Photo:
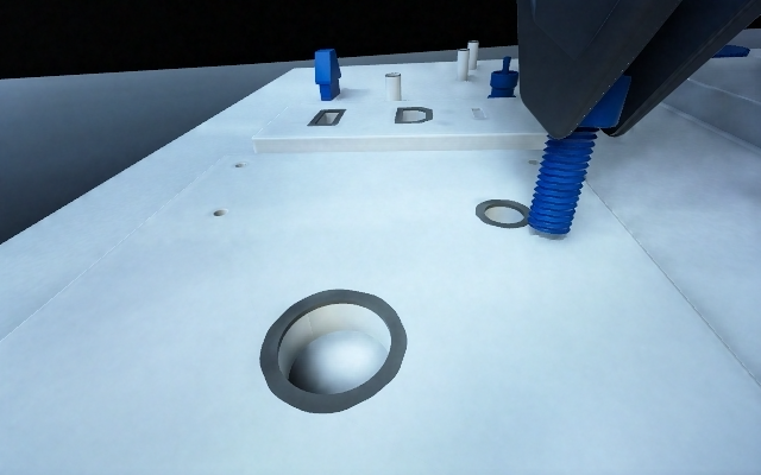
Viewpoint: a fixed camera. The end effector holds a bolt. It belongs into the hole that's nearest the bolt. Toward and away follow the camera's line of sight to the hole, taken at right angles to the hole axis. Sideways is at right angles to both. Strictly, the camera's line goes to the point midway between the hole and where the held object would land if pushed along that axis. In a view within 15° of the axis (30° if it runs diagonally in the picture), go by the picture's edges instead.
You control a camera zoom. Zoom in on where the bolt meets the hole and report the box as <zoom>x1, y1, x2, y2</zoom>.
<zoom>430, 70, 690, 330</zoom>
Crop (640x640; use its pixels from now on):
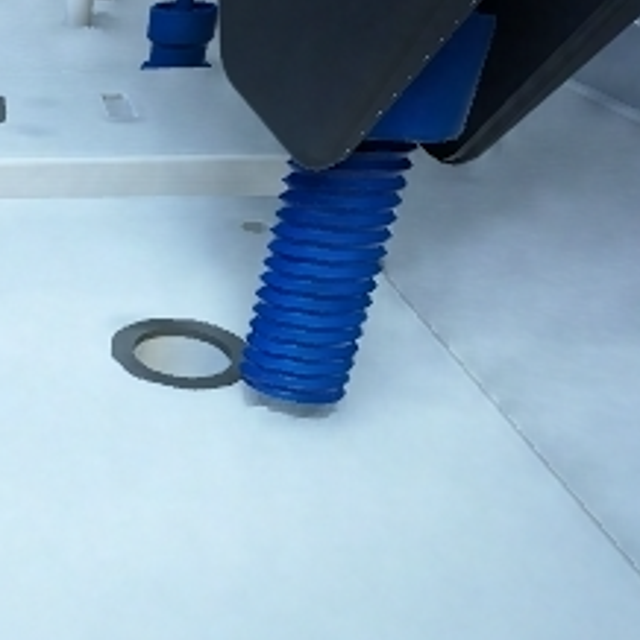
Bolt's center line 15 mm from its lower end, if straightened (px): x=336, y=212
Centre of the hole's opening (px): x=181, y=351
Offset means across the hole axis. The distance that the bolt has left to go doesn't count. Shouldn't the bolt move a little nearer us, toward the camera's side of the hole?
No
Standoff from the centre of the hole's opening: 0.0017 m
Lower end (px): x=289, y=383
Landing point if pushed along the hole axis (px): x=285, y=400
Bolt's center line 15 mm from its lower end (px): x=337, y=201
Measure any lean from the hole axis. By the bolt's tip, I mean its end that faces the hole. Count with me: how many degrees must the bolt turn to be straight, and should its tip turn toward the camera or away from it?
12.2 degrees, away from the camera.
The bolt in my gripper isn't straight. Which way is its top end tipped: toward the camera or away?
Away from the camera.
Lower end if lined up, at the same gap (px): x=184, y=335
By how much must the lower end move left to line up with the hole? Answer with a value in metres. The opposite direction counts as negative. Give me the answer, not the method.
0.0091
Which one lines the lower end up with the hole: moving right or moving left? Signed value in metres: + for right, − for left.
-0.0091
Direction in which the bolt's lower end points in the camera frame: [-0.04, 0.91, 0.41]
